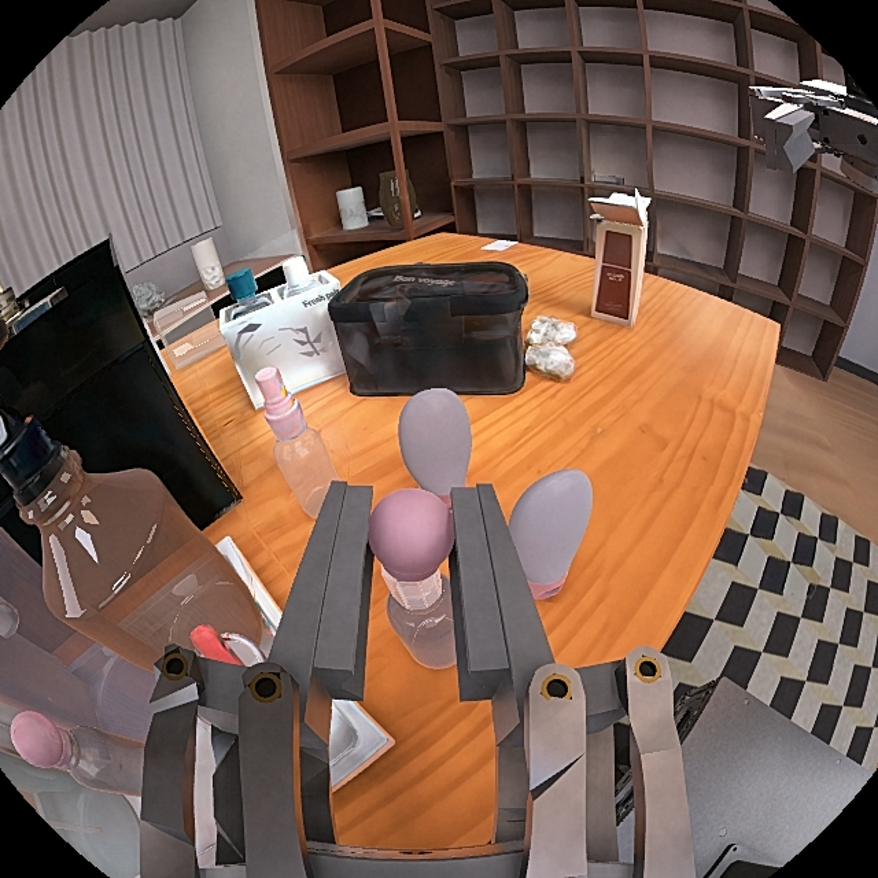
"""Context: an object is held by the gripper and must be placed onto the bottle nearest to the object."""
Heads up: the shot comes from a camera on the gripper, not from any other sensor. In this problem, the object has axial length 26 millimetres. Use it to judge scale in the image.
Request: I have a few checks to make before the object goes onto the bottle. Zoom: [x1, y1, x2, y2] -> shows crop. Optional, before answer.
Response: [340, 470, 480, 610]
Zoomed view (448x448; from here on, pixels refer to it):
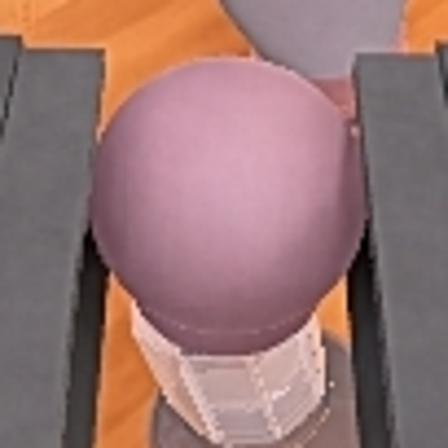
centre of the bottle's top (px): [215, 289]
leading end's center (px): [226, 274]
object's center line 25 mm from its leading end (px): [229, 108]
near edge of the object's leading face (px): [256, 355]
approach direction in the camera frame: [0.11, 0.73, 0.67]
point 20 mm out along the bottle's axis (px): [175, 178]
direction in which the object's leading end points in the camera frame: [-0.06, 0.78, 0.62]
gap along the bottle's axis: 0.27 cm
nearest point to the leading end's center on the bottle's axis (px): [210, 275]
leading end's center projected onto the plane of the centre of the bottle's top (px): [231, 287]
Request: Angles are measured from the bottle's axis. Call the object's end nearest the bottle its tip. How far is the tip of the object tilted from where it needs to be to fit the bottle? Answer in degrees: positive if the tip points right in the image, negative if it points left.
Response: -11°
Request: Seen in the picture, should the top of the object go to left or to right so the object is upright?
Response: left
